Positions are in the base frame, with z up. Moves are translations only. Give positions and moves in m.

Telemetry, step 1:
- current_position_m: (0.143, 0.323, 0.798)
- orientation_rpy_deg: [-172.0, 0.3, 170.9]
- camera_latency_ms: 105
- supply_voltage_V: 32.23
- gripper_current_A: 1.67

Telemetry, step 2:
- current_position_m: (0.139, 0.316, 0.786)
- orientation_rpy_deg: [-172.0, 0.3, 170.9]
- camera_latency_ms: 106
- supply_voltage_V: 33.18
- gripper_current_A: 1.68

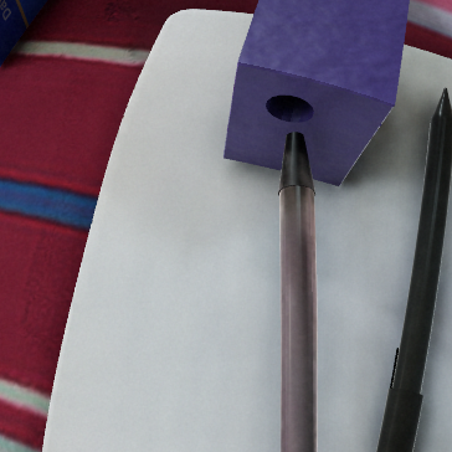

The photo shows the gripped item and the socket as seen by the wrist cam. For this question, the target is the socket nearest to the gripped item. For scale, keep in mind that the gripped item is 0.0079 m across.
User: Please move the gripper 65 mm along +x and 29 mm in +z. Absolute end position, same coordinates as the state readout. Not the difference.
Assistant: (0.204, 0.316, 0.815)
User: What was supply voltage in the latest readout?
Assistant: 33.18 V
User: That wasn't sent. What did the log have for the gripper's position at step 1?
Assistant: (0.143, 0.323, 0.798)
